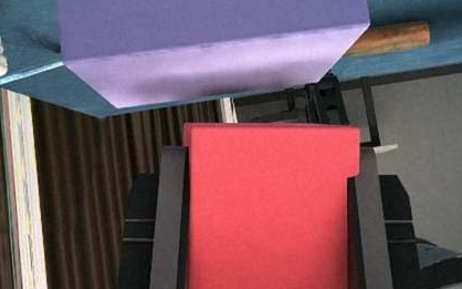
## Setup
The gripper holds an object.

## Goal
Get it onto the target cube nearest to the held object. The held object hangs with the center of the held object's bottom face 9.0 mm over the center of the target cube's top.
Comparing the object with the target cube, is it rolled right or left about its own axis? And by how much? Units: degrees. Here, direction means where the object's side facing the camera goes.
Right, 5°
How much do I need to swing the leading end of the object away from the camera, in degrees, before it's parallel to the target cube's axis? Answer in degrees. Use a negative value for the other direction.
7
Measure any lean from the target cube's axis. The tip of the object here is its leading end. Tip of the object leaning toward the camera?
Yes
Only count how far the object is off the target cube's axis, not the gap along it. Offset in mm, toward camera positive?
-19.9 mm
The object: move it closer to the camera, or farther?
Closer
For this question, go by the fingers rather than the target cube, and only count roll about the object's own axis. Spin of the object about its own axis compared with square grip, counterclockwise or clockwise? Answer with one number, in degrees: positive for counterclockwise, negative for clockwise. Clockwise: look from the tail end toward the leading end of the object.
-8
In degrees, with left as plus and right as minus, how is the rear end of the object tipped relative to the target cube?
+9°
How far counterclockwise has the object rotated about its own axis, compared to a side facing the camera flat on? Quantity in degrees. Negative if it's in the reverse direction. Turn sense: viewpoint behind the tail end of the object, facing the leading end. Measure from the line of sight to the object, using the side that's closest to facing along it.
-10
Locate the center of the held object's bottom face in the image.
(262, 124)
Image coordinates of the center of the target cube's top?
(218, 75)
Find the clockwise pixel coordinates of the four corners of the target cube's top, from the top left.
(59, 64), (373, 25), (319, 82), (114, 109)
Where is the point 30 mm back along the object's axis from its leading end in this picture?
(261, 253)
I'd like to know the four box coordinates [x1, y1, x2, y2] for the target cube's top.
[59, 25, 373, 109]
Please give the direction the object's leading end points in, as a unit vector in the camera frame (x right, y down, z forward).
[0.01, -1.00, 0.00]
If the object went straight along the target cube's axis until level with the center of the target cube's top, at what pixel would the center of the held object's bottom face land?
(257, 86)
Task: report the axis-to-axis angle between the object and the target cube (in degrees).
11°
